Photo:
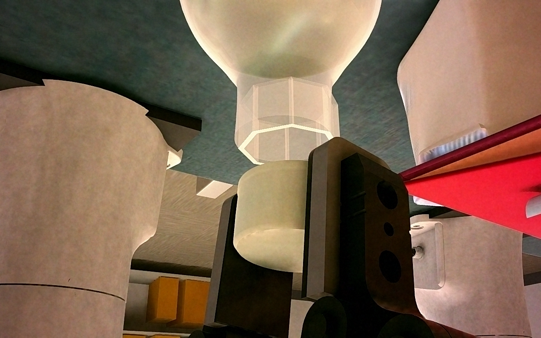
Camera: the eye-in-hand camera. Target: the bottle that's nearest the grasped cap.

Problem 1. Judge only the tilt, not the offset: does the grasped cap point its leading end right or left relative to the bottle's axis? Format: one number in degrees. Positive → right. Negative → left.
4
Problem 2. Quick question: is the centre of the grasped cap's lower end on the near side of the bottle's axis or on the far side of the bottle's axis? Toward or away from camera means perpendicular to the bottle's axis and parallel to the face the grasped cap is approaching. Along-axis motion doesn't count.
far side
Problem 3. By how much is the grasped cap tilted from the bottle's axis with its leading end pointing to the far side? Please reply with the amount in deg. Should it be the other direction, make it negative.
7
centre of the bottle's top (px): [289, 148]
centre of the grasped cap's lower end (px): [298, 191]
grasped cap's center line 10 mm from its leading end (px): [296, 226]
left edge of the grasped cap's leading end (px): [238, 188]
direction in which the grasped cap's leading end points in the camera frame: [0.08, -0.86, 0.50]
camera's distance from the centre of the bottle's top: 13.4 cm
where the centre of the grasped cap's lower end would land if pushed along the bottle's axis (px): [297, 159]
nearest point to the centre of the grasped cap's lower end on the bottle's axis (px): [290, 181]
